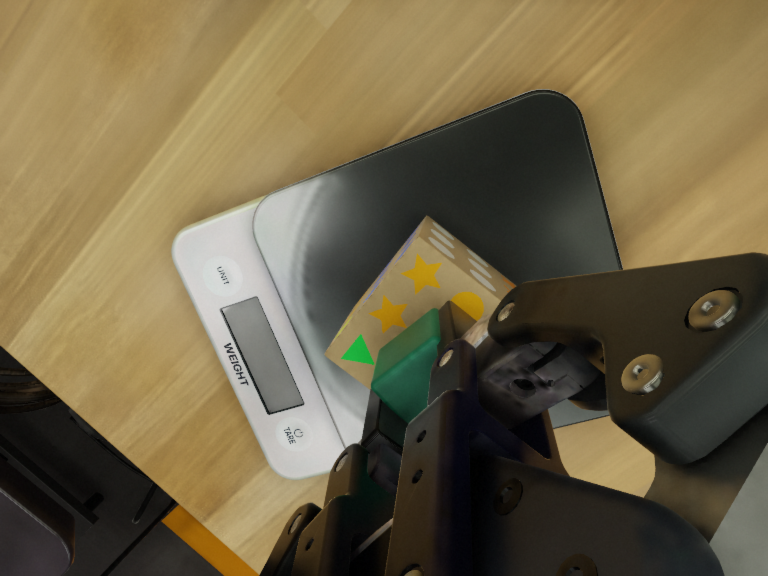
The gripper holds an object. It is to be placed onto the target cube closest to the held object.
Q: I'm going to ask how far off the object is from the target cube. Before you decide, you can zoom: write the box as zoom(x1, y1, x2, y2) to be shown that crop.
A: zoom(310, 180, 660, 530)
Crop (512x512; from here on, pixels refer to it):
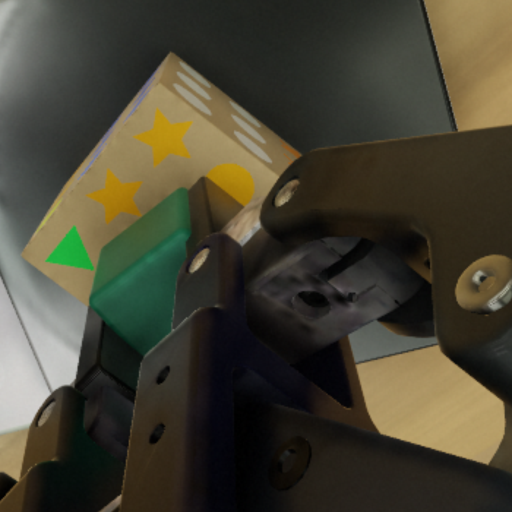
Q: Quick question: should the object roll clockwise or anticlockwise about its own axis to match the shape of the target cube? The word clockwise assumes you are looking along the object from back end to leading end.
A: anticlockwise
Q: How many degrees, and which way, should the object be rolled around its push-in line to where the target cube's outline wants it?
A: 11° counterclockwise.
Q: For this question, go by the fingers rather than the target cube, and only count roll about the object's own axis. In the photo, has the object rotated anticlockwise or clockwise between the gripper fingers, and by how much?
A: It has rotated 9° clockwise between the fingers.
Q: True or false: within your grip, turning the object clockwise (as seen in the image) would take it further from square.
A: True
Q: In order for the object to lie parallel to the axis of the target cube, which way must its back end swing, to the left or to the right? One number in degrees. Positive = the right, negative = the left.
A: -3
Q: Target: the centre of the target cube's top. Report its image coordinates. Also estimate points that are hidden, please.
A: [178, 244]
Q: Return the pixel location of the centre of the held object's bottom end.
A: [176, 255]
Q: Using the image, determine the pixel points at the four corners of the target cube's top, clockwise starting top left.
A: [158, 81], [350, 231], [195, 389], [18, 256]
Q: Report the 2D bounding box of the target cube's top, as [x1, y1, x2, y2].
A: [18, 81, 350, 389]
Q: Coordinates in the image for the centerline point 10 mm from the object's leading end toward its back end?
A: [176, 276]
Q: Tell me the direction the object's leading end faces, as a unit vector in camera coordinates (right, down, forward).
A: [0.09, -0.31, 0.95]
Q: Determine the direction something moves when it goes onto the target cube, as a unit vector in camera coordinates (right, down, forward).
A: [0.13, -0.27, 0.95]
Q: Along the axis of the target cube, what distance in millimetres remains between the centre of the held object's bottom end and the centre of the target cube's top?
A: 6.9 mm
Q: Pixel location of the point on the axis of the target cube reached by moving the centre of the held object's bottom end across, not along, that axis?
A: [176, 256]
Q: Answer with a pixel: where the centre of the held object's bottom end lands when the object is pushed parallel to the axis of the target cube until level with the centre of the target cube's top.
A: [177, 244]
